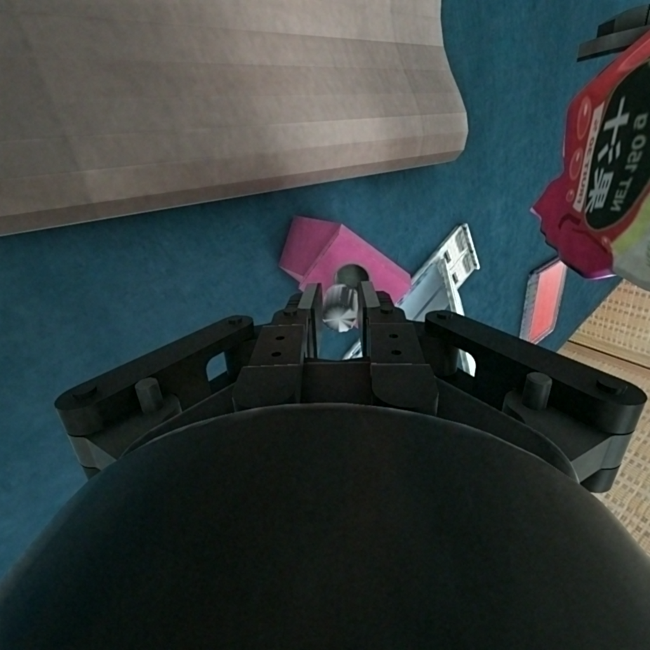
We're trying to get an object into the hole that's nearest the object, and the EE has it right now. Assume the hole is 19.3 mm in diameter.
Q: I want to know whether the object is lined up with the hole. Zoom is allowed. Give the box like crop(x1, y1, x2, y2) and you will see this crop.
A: crop(290, 240, 390, 340)
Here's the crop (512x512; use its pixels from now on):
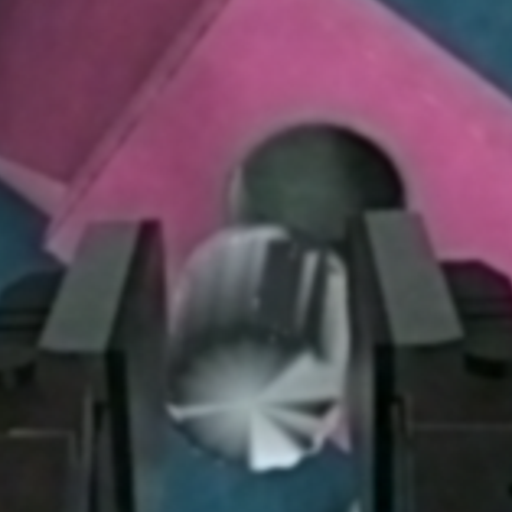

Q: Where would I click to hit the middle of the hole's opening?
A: (317, 205)

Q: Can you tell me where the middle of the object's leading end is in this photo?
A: (266, 301)

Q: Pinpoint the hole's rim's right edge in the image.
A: (405, 219)

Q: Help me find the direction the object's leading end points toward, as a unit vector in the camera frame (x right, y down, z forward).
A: [0.12, -0.56, 0.82]

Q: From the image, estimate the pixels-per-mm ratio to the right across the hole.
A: 9.2

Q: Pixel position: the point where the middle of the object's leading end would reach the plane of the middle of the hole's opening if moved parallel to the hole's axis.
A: (290, 178)

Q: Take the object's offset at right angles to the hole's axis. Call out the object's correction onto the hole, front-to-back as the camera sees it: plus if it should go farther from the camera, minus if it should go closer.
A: +3 mm

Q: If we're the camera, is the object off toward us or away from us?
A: toward us

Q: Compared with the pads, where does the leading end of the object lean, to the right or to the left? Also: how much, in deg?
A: right, 4.6°

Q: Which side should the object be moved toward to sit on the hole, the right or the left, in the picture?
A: right

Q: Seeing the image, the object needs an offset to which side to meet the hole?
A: The right

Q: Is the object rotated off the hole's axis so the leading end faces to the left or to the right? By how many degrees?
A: left, 1.0°
